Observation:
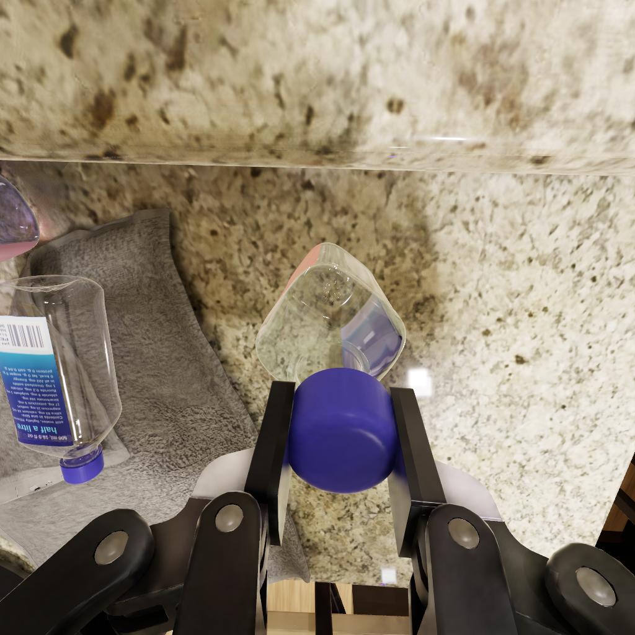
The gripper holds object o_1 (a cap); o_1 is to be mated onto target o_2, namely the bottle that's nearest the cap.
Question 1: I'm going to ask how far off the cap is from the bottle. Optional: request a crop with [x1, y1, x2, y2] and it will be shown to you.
[260, 320, 460, 520]
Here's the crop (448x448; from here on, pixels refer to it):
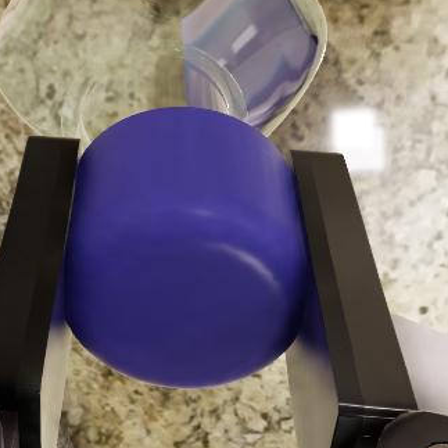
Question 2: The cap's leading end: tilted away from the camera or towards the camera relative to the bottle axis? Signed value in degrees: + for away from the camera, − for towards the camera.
-6.5
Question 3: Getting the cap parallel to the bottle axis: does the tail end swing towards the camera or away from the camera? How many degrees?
6.5 deg towards
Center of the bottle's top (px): [153, 172]
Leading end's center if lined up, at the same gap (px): [153, 201]
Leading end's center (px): [182, 198]
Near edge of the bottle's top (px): [152, 96]
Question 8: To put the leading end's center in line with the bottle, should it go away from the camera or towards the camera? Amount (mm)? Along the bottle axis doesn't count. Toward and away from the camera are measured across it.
1 mm away
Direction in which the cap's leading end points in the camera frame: [0.06, -0.42, 0.90]
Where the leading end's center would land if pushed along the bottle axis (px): [180, 169]
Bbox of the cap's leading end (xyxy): [71, 104, 294, 280]
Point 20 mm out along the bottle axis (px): [152, 262]
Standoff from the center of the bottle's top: 7 mm
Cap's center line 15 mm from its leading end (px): [182, 282]
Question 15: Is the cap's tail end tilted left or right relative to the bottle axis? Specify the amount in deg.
1.4 deg left
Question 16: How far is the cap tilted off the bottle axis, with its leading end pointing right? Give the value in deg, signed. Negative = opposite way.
+1.4
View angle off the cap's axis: 40.9 deg
